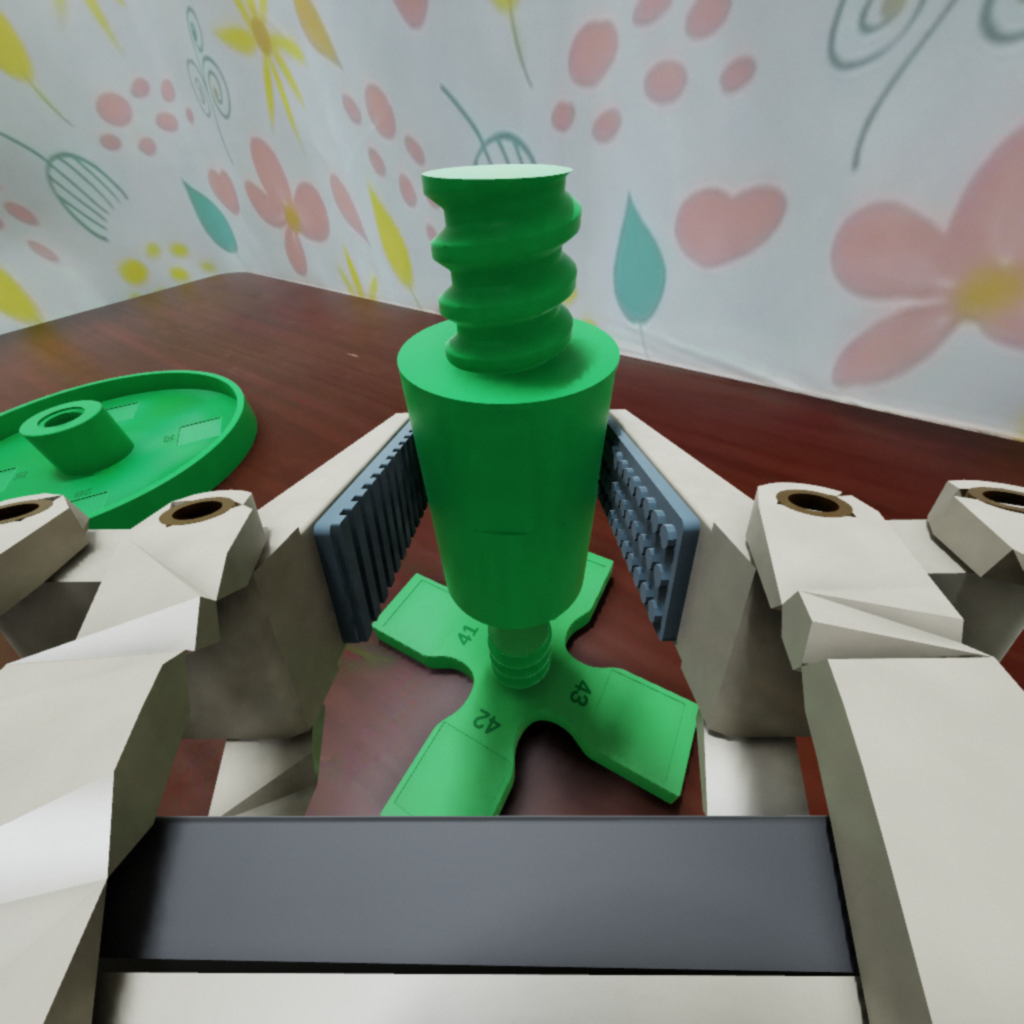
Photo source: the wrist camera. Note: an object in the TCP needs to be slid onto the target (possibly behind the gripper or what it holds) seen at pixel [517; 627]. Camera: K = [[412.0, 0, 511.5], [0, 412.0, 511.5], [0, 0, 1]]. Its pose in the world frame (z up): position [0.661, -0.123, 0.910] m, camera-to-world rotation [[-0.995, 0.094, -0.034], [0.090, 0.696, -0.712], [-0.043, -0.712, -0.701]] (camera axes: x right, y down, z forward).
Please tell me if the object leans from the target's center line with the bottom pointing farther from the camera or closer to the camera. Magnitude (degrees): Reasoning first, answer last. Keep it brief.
If it were straight, the object would be seen about 38° from end-on
It's seen about 38° from end-on
Its top leans 38 - 38 = 0°
Answer: 0°

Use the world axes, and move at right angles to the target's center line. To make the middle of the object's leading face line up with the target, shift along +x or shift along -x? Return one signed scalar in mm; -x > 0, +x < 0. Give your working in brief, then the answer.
Move right ≈ -0.2 mm, along [-1.00, 0.04, 0.00]
Move farther from the camera ≈ -1.9 mm, along [-0.04, -1.00, 0.00]
x: -0.2 × -1.0 + -1.9 × -0.04 = 0.3 mm
Answer: -0.3

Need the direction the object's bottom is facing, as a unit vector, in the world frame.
[0.02, 0.01, -1.00]

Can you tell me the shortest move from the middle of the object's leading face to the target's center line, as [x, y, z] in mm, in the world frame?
[0.2, 1.9, 0.0]

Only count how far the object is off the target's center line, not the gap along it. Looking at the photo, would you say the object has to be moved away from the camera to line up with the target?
No

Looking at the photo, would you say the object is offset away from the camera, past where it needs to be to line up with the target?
Yes

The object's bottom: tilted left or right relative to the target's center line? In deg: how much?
Left, 1°

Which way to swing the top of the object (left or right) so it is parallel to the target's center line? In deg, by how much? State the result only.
Left, 1°

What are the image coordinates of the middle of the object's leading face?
(514, 567)

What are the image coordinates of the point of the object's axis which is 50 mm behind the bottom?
(510, 425)

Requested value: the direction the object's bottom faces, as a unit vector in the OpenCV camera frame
[0.02, 0.72, 0.69]

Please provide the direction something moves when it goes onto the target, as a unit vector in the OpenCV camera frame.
[0.04, 0.71, 0.70]

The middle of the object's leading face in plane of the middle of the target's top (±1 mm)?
No

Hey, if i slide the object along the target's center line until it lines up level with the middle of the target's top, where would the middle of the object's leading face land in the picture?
(517, 622)

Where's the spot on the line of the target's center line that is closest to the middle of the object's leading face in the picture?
(514, 572)
